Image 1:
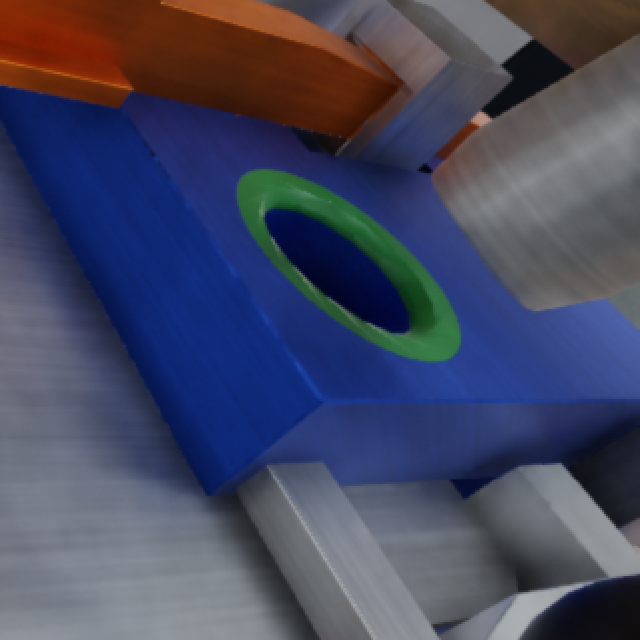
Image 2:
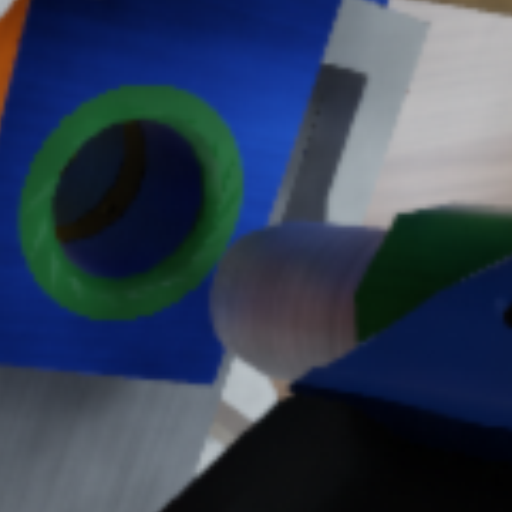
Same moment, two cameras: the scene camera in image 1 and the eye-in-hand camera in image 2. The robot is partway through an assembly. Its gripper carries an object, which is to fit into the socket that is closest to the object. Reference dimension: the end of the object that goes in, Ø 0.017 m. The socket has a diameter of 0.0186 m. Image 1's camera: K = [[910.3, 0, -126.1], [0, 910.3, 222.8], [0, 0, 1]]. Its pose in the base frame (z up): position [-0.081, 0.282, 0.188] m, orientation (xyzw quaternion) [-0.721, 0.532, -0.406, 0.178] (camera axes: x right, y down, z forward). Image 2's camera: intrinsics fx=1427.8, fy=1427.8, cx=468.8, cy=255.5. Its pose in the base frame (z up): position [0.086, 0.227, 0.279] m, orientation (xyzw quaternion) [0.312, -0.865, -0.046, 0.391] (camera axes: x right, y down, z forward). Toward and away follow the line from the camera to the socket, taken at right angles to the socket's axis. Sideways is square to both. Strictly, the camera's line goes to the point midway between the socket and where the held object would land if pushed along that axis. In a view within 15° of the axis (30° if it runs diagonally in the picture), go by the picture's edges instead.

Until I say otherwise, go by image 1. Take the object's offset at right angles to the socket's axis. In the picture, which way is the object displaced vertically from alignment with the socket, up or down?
Down
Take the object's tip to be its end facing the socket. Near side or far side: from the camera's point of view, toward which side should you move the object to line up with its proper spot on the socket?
Far side
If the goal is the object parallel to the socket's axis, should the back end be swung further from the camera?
No
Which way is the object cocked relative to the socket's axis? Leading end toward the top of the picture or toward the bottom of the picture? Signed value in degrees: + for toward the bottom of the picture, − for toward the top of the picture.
-14
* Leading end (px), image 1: (480, 241)
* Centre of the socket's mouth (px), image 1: (346, 257)
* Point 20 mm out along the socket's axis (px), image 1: (499, 114)
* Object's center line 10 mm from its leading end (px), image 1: (602, 177)
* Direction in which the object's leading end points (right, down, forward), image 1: [-0.65, 0.53, 0.54]
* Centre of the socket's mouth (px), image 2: (136, 204)
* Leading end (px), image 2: (257, 295)
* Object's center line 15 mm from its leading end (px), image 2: (362, 309)
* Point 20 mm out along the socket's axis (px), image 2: (235, 265)
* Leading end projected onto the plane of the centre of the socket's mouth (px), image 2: (197, 258)
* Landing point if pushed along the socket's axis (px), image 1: (376, 329)
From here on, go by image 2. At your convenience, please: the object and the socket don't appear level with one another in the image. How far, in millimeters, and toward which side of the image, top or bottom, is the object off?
Toward the bottom, 1.5 mm
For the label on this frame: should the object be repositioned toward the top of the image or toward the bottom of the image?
Top
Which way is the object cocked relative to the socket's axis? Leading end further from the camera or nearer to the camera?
Nearer
